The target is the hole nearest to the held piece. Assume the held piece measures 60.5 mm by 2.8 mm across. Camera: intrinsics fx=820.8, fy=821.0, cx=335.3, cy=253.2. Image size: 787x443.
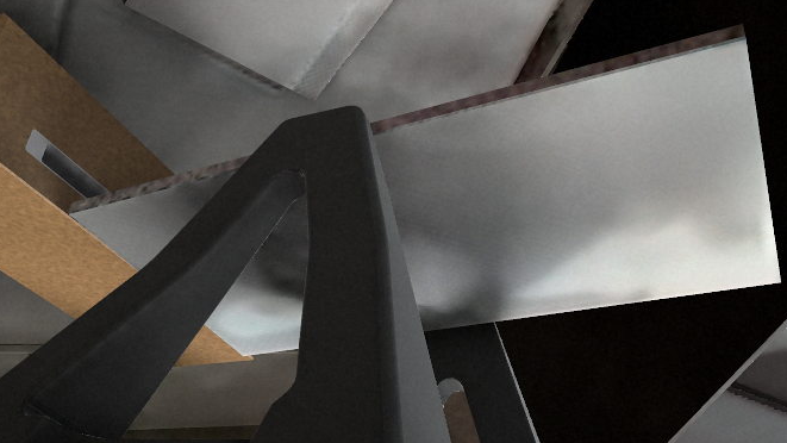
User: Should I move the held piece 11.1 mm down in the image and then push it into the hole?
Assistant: No. That move goes the wrong way. Shift the held piece 11.1 mm up in the image. Then slide it straight in.
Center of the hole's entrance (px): (150, 238)
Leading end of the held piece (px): (168, 288)
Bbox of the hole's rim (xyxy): [40, 141, 233, 314]
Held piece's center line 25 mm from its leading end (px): (267, 269)
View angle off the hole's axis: 49.7°
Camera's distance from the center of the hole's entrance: 17.9 cm
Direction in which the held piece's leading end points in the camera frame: [-0.88, 0.17, 0.44]
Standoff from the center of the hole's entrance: 2.2 mm
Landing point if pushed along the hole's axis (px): (160, 289)
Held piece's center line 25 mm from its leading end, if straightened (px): (266, 273)
